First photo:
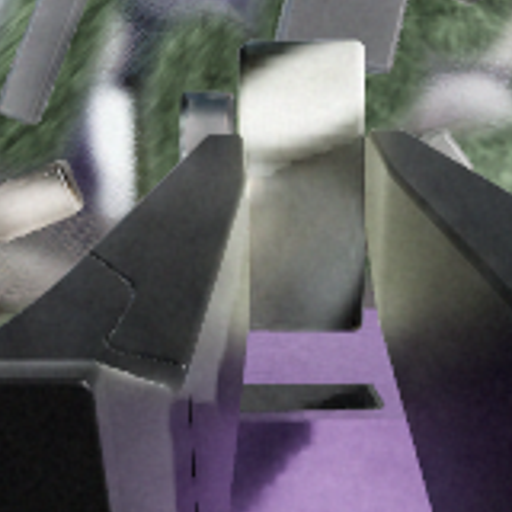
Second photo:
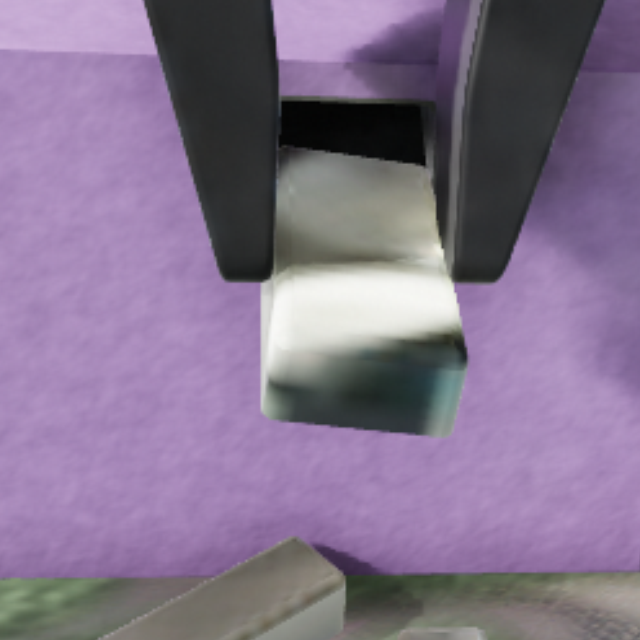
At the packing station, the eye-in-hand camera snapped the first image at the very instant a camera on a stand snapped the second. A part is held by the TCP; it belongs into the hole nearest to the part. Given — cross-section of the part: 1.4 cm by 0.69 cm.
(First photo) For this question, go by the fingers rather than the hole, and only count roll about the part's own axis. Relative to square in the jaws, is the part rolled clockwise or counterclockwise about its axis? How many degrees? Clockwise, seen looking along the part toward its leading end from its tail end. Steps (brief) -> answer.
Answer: Across its leading end, its midline runs from (243, 325) to (362, 326)
Square in the fingers, that would run from (243, 327) to (362, 323)
So it's rolled about 7° clockwise
So: 7° clockwise
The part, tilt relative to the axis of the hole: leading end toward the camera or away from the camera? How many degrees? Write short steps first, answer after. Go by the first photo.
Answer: If it were straight, the part would be seen about 77° from end-on
It's seen about 72° from end-on
Its tail end leans 77 - 72 = 5° toward the camera, so its leading end points away from the camera
So: 5° away
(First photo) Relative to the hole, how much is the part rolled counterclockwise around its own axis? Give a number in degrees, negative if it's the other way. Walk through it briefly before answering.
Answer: Across its leading end, its midline runs from (243, 325) to (362, 326)
Matched to the hole, that would run from (243, 327) to (362, 323)
So it's rolled about 8° clockwise
So: -8
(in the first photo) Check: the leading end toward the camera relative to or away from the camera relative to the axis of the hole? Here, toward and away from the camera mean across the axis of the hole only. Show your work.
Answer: The first photo: leading end at (303, 325), hole at (302, 397)
The second photo: leading end at (346, 186), hole at (341, 150)
Let g be the gap along the axis, d the offset away from the first photo's camera, and s the offset to the right in the first photo
s ≈ -0.1 mm
In the first photo it looks 8.4 mm out along the axis: 0.96 g + 0.29 d = 8.4
In the second photo it looks 3.2 mm out along the axis: 0.48 g + 0.86 d - 0.15 s = 3.2
Solving: g = 9.2 mm, d = -1.4 mm
So: Toward
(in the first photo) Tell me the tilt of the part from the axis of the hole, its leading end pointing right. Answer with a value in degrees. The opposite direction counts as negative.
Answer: +1
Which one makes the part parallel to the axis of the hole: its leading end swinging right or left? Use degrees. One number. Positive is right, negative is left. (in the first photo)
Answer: -1
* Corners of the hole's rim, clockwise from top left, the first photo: (229, 385), (366, 384), (379, 408), (231, 410)
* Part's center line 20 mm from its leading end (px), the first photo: (302, 156)
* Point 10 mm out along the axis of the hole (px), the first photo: (304, 316)
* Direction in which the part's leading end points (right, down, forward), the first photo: [0.02, 0.99, 0.11]
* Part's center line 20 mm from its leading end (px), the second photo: (358, 297)
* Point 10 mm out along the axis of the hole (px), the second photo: (343, 205)
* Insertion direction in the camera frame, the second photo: [-0.14, -0.46, 0.88]
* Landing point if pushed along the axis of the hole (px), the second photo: (345, 136)
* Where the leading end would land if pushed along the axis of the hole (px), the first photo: (301, 400)
